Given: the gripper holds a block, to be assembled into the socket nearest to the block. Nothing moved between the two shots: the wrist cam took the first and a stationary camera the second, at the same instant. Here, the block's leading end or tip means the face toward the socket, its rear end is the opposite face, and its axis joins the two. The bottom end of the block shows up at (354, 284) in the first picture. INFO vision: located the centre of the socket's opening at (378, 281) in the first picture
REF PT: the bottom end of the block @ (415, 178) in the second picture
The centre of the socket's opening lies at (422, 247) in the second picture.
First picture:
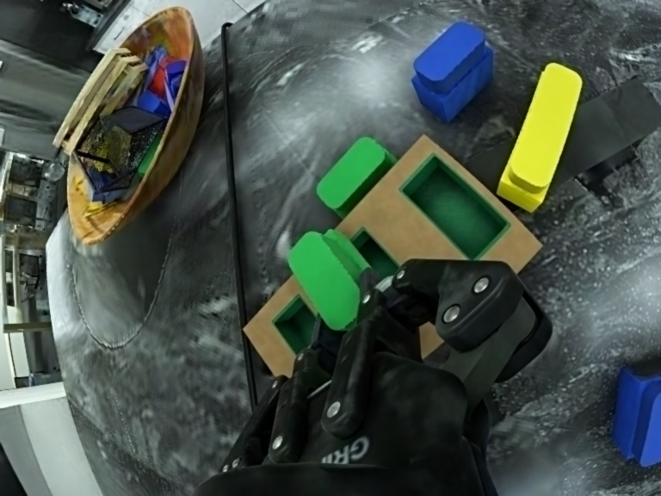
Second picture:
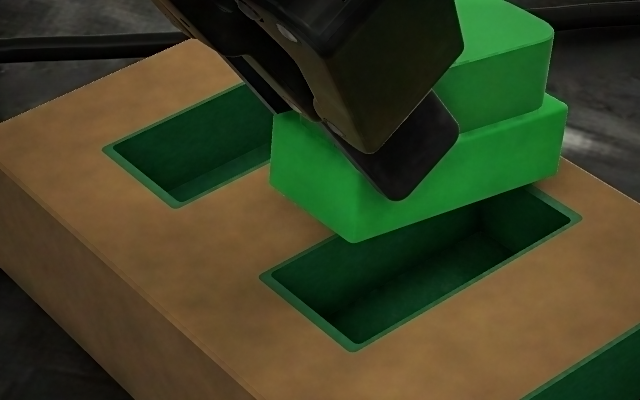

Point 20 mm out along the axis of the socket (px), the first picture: (368, 282)
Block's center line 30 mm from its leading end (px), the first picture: (328, 279)
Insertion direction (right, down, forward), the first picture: [0.44, 0.07, 0.90]
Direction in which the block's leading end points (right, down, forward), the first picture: [0.55, 0.19, 0.81]
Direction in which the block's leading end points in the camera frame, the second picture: [-0.08, 0.86, 0.50]
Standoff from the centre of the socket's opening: 10.2 mm
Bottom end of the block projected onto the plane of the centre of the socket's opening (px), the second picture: (417, 213)
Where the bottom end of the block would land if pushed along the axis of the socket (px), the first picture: (360, 284)
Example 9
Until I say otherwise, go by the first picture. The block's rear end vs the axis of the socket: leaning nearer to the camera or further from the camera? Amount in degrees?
Further, 7°
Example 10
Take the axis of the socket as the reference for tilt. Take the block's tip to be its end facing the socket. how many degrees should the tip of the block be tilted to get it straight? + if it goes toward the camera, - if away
-7°
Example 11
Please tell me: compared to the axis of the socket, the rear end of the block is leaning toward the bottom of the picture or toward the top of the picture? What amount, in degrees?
Up, 9°
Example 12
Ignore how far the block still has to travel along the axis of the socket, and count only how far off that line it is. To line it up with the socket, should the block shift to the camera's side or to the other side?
the camera's side
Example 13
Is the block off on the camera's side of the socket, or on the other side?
the other side
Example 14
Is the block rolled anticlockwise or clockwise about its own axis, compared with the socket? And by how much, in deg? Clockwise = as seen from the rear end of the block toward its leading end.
0°
